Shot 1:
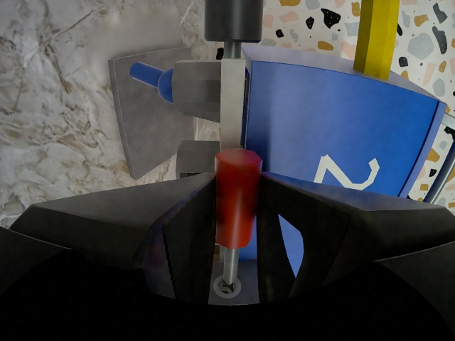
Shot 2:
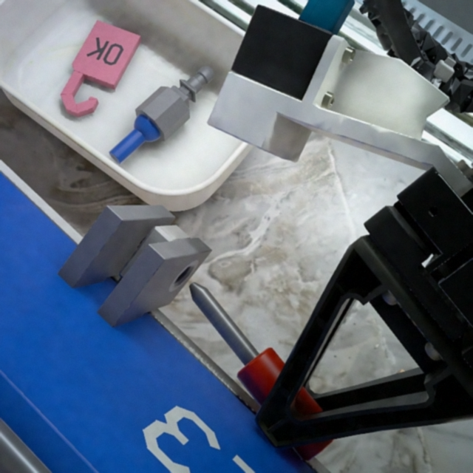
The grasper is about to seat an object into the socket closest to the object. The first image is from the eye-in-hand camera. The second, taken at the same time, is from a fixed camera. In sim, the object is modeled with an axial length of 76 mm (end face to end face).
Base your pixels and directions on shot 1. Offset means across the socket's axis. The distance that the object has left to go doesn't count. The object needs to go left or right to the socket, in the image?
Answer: Left
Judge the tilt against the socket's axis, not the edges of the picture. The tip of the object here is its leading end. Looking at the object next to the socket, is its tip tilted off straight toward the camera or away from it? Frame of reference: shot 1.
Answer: Its tip is tilted off toward the camera.
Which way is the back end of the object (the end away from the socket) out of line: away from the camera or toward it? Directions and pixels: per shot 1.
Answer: Away from the camera
